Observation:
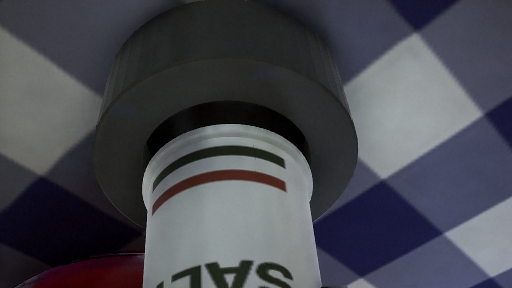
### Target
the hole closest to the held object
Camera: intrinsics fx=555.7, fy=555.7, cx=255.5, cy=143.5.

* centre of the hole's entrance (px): [227, 167]
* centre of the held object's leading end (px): [228, 185]
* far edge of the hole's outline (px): [228, 222]
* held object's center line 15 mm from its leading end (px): [230, 228]
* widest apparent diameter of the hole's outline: 170 px
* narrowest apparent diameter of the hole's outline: 121 px

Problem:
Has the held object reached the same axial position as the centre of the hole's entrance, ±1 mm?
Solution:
no
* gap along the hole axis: 4 mm
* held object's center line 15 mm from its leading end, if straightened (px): [229, 229]
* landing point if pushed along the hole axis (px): [227, 174]

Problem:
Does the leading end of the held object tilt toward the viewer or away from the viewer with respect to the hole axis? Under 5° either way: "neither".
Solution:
neither

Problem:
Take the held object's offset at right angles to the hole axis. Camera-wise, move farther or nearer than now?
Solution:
Nearer

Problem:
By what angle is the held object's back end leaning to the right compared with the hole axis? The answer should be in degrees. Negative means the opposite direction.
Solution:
0.5
